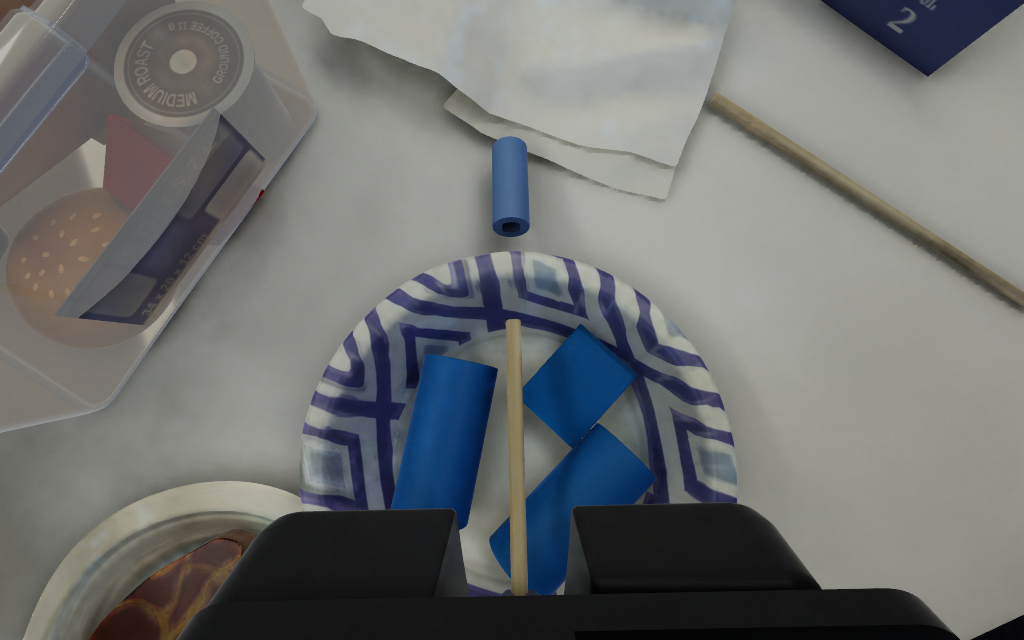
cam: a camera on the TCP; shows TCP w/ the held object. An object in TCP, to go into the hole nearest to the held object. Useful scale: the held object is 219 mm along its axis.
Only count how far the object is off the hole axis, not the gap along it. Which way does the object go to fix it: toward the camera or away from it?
Away from the camera, 3 mm.
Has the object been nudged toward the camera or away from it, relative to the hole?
Toward it
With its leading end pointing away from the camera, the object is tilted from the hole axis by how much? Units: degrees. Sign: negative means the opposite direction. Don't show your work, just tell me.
-1
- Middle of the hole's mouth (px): (511, 227)
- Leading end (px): (513, 321)
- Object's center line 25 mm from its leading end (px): (514, 390)
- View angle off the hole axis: 58 degrees
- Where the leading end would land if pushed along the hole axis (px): (511, 222)
